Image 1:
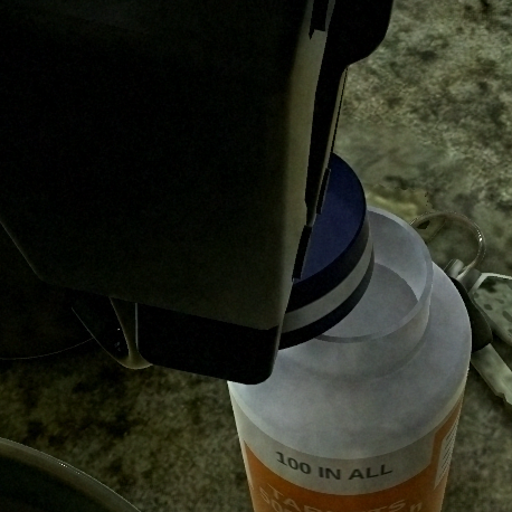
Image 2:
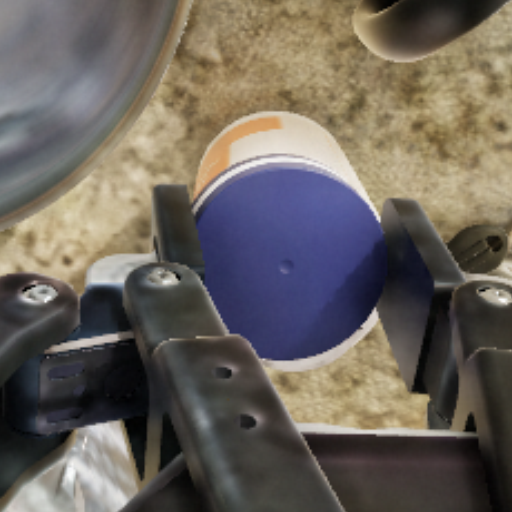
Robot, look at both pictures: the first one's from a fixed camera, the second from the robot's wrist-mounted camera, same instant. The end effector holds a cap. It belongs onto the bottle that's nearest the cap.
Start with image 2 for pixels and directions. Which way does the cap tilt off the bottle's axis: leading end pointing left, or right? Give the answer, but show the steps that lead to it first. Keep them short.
Leading end at [275, 249]
10 mm back along its center line: [283, 261]
If it were straight, that would be at [278, 265]
The difference has a component of 5.9 px right
At about 5.18 px/mm, that's 5.9 / 5.18 = 1.1 mm
Its tail end leans asin(1.1 / 10) = 6° that way, so its leading end points left
Answer: left

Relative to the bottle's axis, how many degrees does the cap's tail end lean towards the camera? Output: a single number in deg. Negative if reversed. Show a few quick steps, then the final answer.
Leading end at [275, 249]
10 mm back along its center line: [283, 261]
If it were straight, that would be at [278, 265]
The difference has a component of 3.0 px closer to the camera
At about 4.8 px/mm, that's 3.0 / 4.8 = 0.6 mm
Its tail end leans asin(0.6 / 10) = 3° that way, so its leading end points farther from the camera
Answer: 3

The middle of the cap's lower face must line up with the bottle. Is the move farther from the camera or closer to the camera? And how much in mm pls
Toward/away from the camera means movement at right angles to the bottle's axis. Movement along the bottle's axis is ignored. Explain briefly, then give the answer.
Image 2: leading end at [275, 249], bottle at [292, 305]
Image 1: leading end at [260, 265], bottle at [346, 269]
Let g be the gap along the axis, d the offset away from image 2's camera, and s the offset to the right in image 2
s ≈ -1.7 mm
In image 2 it looks -12.0 mm out along the axis: 0.4 g + 0.92 d + 0.01 s = -12.0
In image 1 it looks 0.8 mm out along the axis: 0.6 g + 0.05 d + 0.8 s = 0.8
Solving: g = 4.9 mm, d = -15.1 mm
Answer: farther, 15.1 mm

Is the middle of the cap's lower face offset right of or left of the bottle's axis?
left

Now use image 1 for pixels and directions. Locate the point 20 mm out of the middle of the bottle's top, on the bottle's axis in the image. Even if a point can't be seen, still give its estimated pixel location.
[345, 196]

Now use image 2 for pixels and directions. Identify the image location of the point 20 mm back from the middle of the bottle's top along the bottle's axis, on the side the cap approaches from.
[299, 346]

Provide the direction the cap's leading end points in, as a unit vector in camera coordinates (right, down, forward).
[0.02, -0.21, 0.98]

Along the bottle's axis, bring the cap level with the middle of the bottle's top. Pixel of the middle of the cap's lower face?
[274, 241]

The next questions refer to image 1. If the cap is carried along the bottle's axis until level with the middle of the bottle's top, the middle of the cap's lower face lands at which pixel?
[262, 282]

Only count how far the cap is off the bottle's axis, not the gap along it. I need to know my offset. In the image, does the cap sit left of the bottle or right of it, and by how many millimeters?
Left of it, 15.2 mm

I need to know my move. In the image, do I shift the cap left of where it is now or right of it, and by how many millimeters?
Right of it, 15.2 mm
